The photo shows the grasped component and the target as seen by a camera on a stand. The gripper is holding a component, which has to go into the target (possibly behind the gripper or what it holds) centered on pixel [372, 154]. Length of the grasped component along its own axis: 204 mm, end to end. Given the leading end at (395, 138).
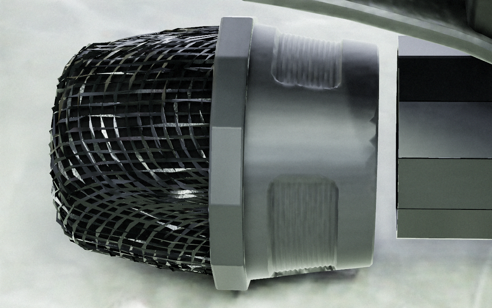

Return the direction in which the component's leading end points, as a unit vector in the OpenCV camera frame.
[-1.00, 0.01, 0.08]

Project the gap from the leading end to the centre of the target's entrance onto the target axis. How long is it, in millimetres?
4 mm

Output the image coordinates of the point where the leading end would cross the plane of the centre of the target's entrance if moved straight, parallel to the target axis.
(372, 138)

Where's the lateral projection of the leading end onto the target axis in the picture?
(395, 155)

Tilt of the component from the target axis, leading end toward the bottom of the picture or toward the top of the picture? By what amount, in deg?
1.8° down

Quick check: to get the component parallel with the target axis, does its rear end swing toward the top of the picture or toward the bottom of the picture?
Down

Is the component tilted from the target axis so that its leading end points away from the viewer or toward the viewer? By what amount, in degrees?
0.6° away
